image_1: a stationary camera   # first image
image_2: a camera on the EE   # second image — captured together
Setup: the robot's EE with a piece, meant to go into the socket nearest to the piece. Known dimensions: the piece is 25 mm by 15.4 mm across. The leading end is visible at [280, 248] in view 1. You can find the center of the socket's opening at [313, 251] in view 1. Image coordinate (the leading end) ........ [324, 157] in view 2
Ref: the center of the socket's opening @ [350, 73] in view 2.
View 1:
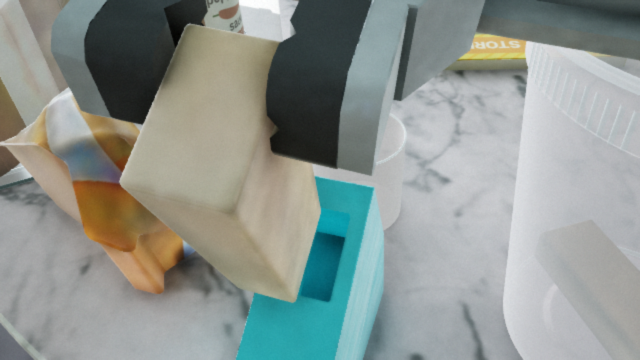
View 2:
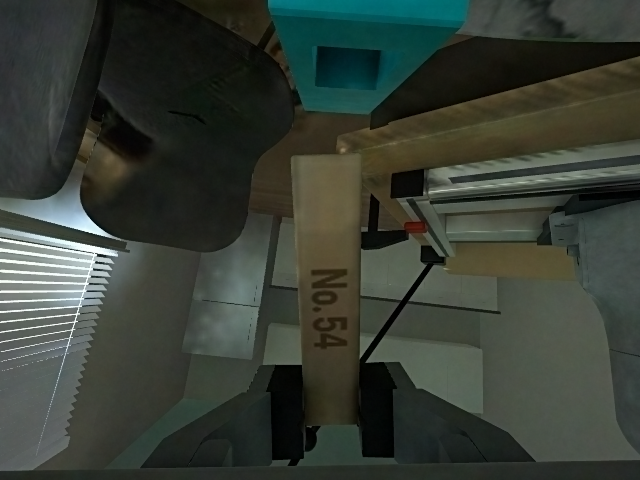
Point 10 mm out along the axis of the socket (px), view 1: [306, 243]
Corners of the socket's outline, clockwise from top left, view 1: [297, 203], [351, 213], [329, 302], [274, 289]
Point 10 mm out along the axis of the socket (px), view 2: [346, 122]
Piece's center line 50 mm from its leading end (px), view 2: [328, 327]
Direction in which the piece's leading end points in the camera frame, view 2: [-0.03, -0.97, -0.25]
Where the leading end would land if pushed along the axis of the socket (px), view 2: [329, 77]
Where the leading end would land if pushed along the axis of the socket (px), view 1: [294, 261]

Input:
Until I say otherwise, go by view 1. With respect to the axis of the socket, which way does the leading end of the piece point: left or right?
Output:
Left

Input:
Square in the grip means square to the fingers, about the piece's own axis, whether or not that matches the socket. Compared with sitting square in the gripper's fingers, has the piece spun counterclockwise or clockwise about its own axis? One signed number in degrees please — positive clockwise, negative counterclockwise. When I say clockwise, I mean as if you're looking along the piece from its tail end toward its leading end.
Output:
1

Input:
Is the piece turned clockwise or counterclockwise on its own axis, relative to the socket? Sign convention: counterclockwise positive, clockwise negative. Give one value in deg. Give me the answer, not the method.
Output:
-1

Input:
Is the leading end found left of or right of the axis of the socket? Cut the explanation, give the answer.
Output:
Left

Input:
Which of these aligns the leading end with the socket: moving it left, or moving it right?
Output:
Right

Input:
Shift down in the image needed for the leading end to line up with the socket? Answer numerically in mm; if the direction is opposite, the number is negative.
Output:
-2.8

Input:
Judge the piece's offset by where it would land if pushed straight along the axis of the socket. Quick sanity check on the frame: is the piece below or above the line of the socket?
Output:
Below

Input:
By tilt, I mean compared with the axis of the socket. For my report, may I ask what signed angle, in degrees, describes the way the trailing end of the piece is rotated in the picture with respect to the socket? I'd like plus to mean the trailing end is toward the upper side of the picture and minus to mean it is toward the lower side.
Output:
+2°

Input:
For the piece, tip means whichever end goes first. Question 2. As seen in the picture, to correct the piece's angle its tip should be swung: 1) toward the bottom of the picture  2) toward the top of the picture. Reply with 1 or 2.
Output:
2
